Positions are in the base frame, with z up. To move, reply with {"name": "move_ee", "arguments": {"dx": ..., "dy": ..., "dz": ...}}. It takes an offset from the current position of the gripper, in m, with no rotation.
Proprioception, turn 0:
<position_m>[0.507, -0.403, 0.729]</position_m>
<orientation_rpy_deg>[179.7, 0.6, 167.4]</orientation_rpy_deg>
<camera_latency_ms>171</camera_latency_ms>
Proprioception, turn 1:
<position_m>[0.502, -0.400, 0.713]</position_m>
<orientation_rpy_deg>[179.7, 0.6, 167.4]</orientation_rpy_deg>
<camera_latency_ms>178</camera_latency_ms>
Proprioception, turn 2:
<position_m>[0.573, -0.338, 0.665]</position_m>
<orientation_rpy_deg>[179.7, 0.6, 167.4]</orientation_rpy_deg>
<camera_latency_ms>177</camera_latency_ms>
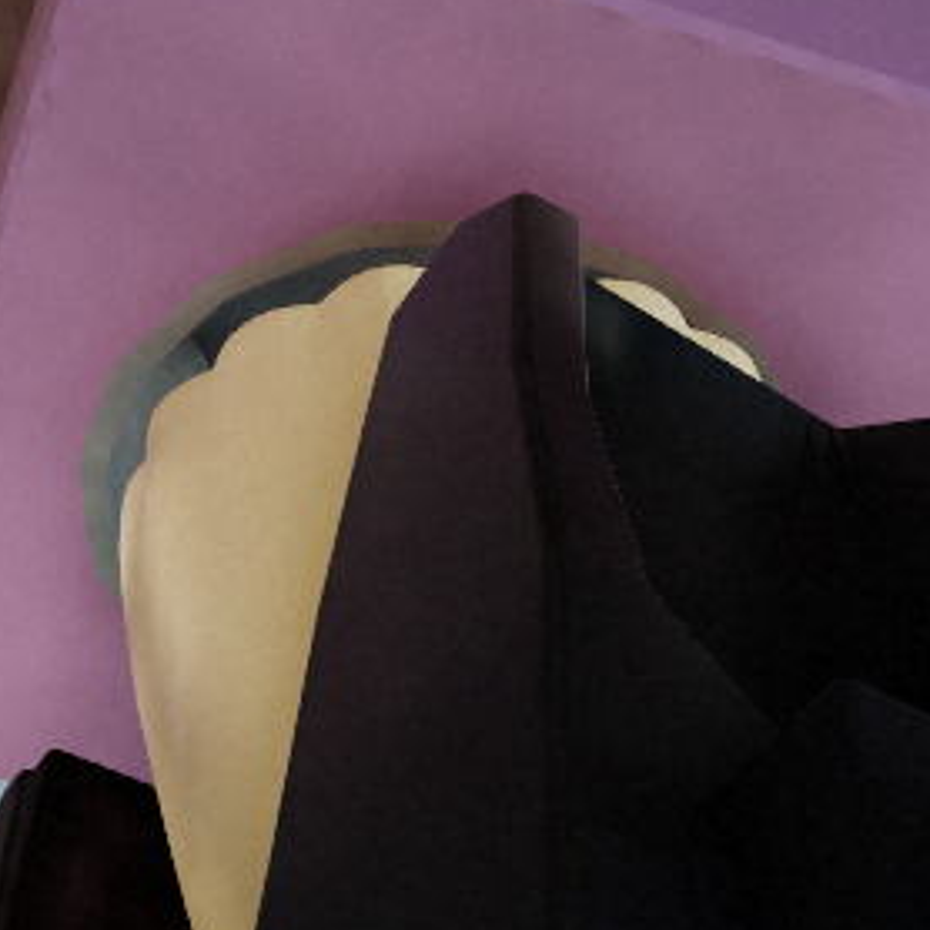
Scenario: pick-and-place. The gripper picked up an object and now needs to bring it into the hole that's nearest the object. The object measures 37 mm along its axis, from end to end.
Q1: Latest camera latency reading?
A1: 177 ms

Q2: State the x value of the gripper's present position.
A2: 0.573

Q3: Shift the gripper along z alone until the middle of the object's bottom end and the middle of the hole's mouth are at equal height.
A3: {"name": "move_ee", "arguments": {"dx": 0.000, "dy": 0.000, "dz": -0.002}}
